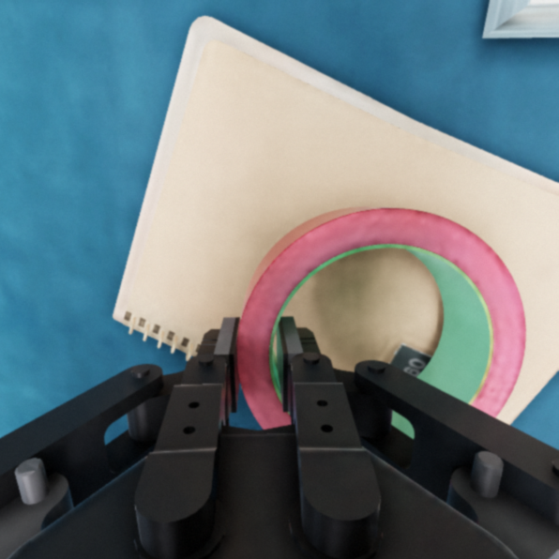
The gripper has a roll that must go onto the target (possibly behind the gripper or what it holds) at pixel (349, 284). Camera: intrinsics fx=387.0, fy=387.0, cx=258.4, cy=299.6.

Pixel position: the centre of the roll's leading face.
(356, 325)

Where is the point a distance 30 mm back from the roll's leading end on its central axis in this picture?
(375, 350)

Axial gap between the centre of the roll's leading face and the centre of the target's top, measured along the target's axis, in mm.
15 mm

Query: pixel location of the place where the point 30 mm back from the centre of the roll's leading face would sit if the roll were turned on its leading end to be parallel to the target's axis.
(361, 358)

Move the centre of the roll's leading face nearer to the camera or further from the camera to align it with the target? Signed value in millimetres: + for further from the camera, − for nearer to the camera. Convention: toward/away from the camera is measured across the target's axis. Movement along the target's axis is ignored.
-14

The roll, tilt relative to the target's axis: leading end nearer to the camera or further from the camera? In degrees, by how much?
further, 5°

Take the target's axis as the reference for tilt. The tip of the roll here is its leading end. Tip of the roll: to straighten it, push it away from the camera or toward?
Toward

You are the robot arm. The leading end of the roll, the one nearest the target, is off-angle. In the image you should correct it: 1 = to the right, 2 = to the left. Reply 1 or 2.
1

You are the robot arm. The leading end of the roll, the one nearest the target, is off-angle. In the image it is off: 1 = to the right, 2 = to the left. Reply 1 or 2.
2
